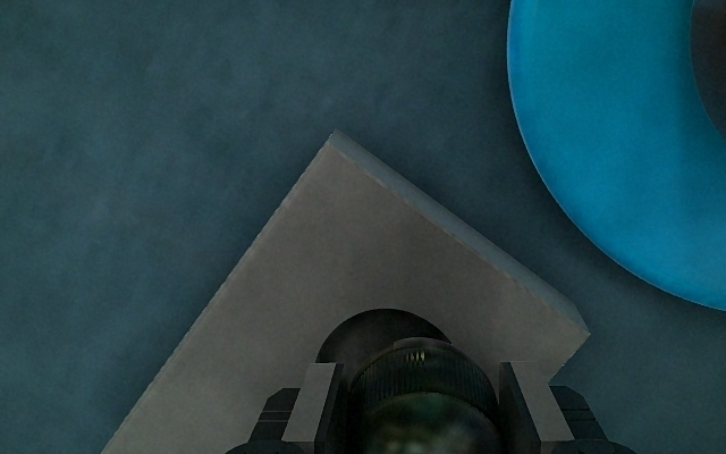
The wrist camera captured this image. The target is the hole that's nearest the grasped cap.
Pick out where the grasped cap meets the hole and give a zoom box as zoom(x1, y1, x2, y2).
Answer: zoom(220, 24, 650, 454)
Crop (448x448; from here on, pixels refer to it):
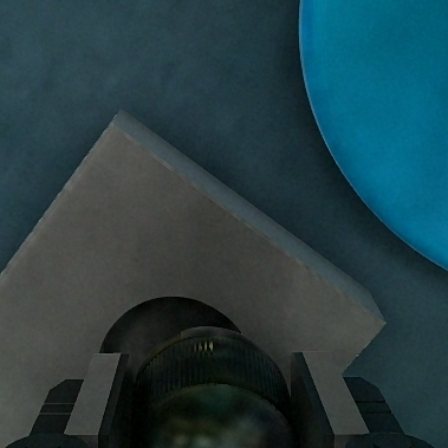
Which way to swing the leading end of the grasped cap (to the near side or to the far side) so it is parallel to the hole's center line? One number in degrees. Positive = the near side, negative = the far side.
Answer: -2.1
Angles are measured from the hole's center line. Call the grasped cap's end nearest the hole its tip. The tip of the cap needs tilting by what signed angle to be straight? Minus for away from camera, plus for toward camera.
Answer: -2.1°
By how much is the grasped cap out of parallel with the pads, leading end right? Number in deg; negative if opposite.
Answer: 0.2
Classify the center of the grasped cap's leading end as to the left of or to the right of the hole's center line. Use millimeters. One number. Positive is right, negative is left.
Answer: 6.8
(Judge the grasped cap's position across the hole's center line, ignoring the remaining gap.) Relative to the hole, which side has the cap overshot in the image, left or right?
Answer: Right
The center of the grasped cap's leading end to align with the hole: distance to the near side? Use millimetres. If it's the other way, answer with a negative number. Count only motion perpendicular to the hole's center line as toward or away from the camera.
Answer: -0.1
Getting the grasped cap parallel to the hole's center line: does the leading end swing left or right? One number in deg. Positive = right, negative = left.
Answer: 0.2
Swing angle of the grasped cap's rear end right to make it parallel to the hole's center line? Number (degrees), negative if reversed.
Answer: -0.2
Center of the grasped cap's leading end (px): (210, 397)
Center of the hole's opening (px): (176, 373)
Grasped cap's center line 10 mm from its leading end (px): (211, 425)
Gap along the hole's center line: 10.0 mm
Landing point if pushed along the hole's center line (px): (209, 373)
